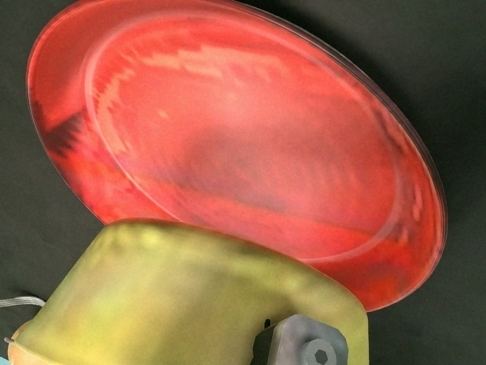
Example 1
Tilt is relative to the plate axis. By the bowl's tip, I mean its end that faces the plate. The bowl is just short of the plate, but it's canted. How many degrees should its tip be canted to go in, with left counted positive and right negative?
-8°

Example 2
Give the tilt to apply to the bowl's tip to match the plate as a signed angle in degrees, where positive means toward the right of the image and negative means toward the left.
+8°

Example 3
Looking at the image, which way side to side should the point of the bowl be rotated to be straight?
Right

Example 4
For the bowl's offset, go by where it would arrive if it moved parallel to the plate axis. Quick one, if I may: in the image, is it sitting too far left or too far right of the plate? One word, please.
right

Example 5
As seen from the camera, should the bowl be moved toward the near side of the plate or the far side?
far

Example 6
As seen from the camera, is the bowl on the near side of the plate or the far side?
near

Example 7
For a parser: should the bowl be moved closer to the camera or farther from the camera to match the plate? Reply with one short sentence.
It should be moved farther from the camera.

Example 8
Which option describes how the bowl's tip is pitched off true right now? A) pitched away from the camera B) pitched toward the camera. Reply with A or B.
B

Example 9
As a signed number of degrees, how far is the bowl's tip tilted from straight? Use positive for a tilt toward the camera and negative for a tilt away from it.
+16°
